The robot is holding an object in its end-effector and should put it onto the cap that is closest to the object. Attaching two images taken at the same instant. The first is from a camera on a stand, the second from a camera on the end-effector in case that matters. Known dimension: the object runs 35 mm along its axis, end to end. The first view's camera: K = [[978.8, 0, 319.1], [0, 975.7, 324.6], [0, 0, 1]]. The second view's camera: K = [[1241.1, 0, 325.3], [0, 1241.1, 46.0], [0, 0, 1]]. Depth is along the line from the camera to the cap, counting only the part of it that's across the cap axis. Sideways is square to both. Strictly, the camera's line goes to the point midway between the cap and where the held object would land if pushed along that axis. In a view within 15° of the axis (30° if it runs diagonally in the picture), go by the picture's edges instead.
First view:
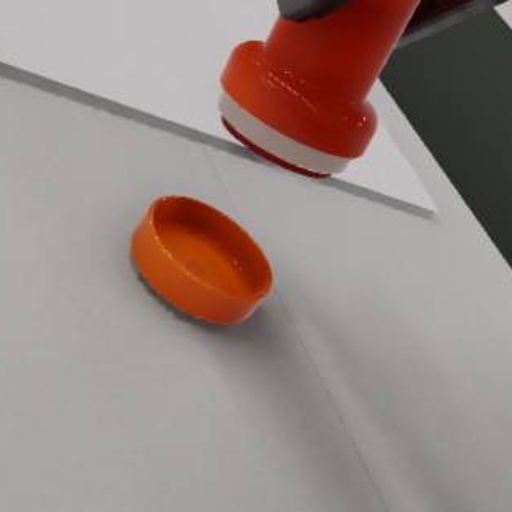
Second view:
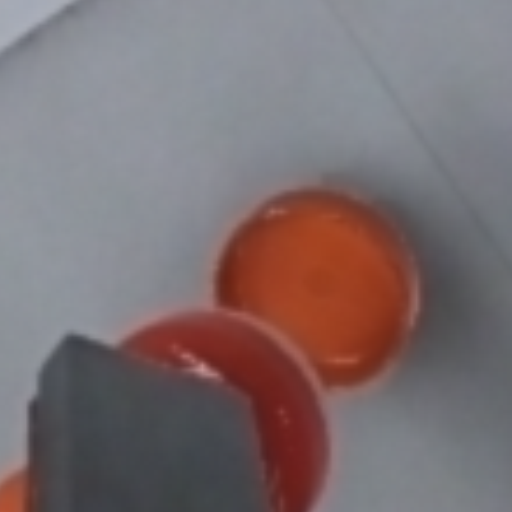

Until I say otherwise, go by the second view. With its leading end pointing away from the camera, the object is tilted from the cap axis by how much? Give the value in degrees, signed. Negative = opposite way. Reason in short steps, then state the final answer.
If it were straight, the object would be seen about 37° from end-on
It's seen about 36° from end-on
Its tail end leans 37 - 36 = 1° closer to the camera, so its leading end points farther from the camera
Answer: 1
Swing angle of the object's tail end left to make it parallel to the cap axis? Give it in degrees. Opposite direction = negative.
-10
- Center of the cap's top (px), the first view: [213, 245]
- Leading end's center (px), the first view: [277, 144]
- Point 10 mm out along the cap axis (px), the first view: [244, 204]
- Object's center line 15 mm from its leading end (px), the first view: [320, 61]
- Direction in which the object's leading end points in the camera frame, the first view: [-0.47, 0.78, 0.41]
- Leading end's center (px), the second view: [237, 407]
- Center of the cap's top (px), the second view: [308, 303]
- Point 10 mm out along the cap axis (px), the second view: [286, 343]
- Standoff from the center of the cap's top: 22.6 mm
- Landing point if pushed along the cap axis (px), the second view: [294, 308]
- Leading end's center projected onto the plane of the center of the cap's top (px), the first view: [203, 242]
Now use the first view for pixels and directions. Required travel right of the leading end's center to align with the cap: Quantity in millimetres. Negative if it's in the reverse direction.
1.7
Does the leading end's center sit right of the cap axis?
No
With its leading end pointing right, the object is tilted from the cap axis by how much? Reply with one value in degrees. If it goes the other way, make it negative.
9
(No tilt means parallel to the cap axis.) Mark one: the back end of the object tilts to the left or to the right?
left
